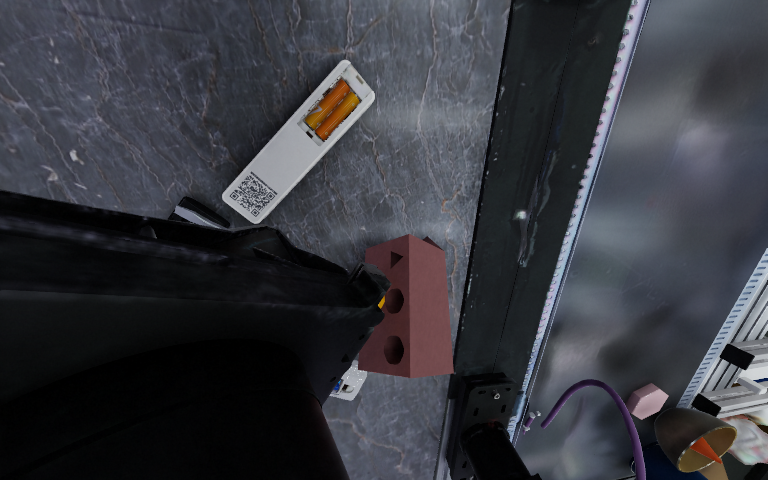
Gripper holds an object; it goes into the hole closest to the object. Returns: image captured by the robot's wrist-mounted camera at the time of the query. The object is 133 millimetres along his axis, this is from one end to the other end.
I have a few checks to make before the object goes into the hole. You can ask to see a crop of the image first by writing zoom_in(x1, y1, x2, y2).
zoom_in(330, 260, 430, 360)
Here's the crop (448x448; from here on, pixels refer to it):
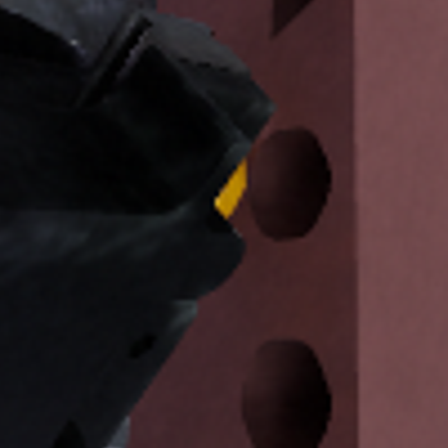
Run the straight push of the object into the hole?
Not yet. Swing the object's tail end 12 degrees toward the bottom of the picture and 16 degrees nearer to the camera, pivoting on its leading end. Move the object 0.0031 m toward the top of the picture and 0.0069 m nearer to the camera. Then push it straight in.
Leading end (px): (232, 193)
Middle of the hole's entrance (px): (287, 183)
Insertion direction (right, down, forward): [0.70, 0.30, 0.65]
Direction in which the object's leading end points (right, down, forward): [0.81, 0.47, 0.36]
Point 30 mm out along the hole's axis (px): (146, 154)
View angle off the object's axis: 63 degrees
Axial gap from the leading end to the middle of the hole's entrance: 0.0049 m
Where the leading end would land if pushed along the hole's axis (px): (253, 197)
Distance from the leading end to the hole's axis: 0.0076 m
